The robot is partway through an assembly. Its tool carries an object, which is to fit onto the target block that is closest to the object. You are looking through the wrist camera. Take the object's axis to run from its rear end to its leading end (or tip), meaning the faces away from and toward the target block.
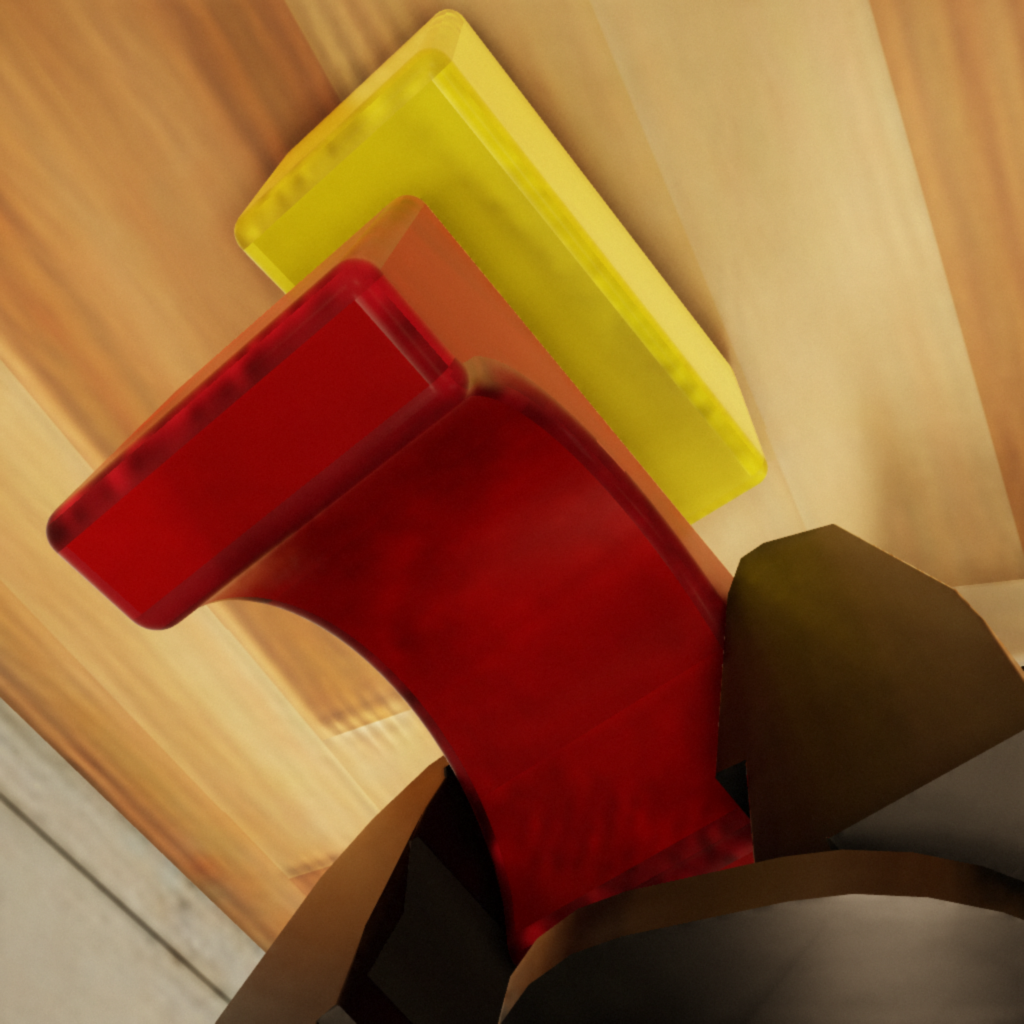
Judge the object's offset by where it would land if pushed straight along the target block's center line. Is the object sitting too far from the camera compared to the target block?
Yes
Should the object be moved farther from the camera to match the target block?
No
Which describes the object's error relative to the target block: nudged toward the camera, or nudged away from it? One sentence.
It's nudged away from the camera.
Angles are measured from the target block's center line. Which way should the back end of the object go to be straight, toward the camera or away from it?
Away from the camera, by 8.7°.
